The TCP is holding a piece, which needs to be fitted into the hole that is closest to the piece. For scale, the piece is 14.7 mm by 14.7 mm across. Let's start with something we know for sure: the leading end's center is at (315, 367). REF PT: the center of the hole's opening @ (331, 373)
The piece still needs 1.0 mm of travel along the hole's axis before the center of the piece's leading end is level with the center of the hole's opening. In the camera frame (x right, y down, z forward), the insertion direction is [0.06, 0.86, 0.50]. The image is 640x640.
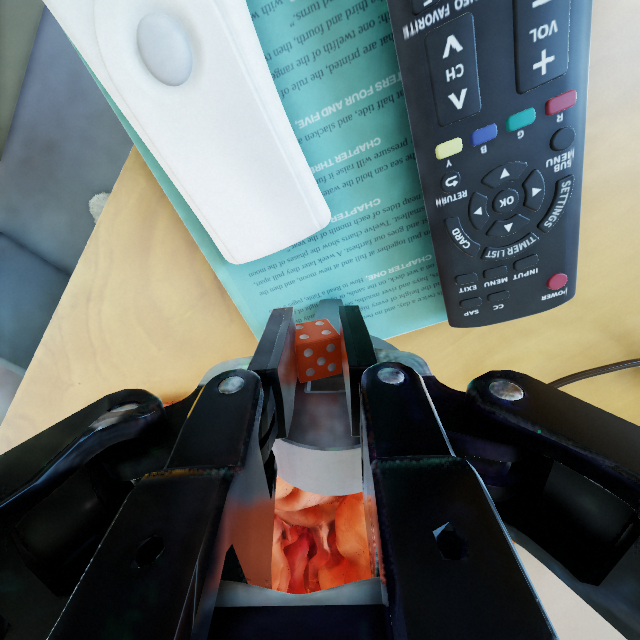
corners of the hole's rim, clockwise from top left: (309, 359), (353, 358), (357, 390), (306, 391)

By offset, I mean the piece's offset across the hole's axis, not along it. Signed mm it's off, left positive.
5.3 mm

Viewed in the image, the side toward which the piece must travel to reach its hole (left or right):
Right
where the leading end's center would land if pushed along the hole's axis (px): (316, 369)
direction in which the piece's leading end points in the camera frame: [0.07, 0.90, 0.42]

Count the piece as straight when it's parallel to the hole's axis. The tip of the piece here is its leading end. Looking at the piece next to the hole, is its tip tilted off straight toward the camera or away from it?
Its tip is tilted off toward the camera.

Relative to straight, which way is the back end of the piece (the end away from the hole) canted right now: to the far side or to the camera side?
Far side

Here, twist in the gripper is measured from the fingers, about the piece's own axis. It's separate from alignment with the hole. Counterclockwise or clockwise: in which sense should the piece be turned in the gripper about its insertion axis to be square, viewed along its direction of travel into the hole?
Clockwise

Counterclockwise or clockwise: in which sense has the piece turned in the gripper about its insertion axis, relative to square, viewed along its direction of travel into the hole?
Counterclockwise
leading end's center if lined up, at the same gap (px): (331, 371)
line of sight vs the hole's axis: 49.1 deg

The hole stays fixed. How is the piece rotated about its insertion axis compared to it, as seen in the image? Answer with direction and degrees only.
counterclockwise 18.6 degrees

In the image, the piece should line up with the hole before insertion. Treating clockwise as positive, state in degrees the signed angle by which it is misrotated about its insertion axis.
-18.6°

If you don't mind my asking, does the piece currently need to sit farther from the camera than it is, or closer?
closer

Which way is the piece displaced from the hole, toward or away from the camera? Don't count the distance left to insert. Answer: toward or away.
away
